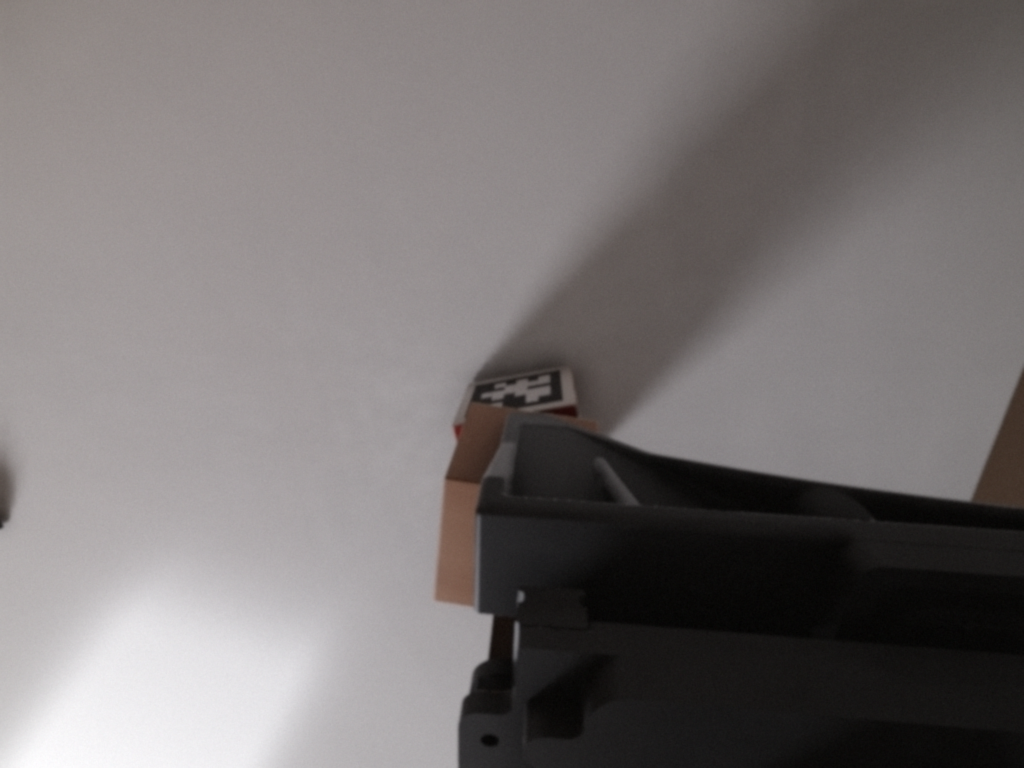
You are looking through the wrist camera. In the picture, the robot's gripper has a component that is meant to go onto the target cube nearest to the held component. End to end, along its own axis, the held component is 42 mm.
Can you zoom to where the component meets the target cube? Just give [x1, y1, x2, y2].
[420, 360, 660, 600]
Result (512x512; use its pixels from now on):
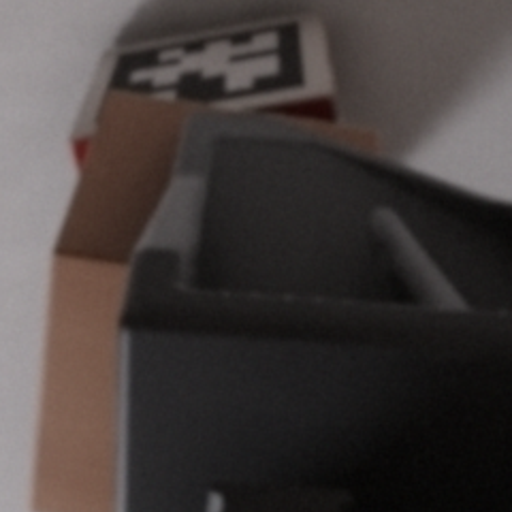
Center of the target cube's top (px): (225, 237)
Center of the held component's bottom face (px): (227, 223)
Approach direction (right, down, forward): [0.05, -0.32, 0.94]
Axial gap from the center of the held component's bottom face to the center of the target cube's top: 2.6 mm
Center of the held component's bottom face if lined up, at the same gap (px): (225, 245)
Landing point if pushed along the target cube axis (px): (227, 215)

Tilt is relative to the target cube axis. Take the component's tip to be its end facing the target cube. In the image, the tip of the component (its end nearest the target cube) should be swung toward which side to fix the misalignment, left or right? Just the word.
left

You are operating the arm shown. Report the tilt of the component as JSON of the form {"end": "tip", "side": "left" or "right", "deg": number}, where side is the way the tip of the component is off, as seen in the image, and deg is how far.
{"end": "tip", "side": "right", "deg": 2}

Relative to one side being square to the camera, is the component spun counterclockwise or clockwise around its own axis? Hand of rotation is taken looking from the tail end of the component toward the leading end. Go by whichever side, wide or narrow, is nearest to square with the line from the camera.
Clockwise

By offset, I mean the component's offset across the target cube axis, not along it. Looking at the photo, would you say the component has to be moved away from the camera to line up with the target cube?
Yes

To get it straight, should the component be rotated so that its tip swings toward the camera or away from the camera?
Away from the camera

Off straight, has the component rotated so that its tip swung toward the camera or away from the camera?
Toward the camera

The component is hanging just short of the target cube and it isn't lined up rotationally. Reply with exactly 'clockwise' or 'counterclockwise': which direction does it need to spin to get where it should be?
counterclockwise
